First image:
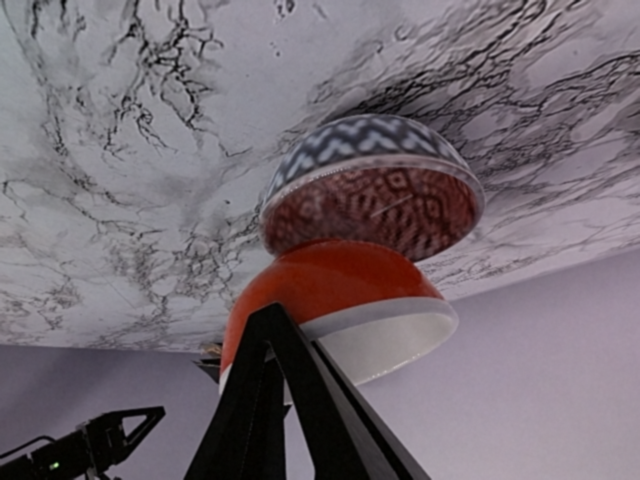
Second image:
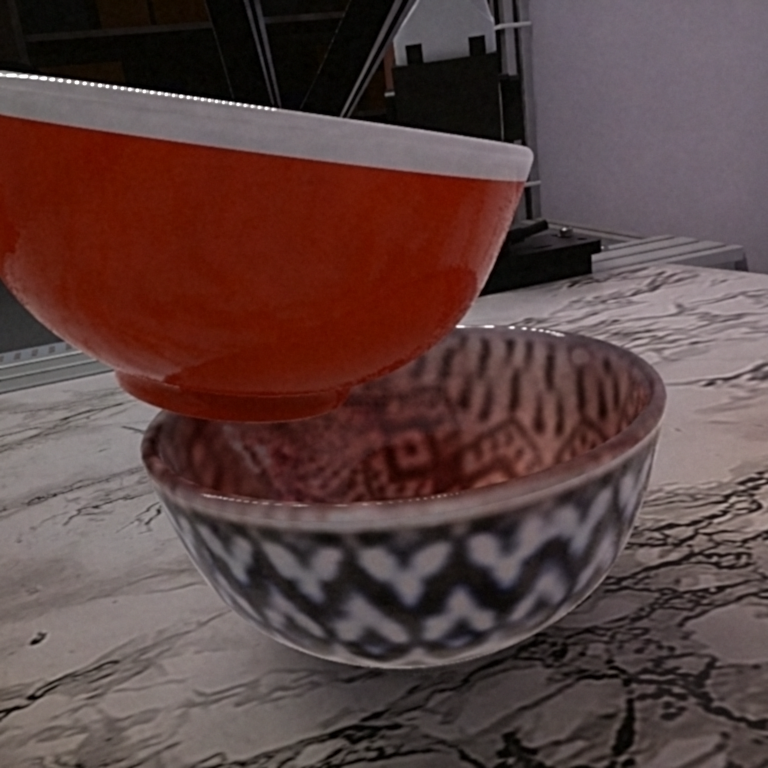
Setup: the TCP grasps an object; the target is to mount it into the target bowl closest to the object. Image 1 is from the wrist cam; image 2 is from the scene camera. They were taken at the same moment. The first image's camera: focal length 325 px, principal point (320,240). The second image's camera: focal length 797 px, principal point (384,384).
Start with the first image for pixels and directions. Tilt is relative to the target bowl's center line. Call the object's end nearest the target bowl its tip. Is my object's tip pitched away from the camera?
Yes.
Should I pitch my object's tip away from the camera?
No.
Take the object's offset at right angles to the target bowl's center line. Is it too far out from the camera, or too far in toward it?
Too far out from the camera, 16.9 mm.
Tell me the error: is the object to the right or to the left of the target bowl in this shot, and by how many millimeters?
To the left, 33.6 millimeters
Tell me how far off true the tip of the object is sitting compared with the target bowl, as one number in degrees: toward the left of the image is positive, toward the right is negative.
13°
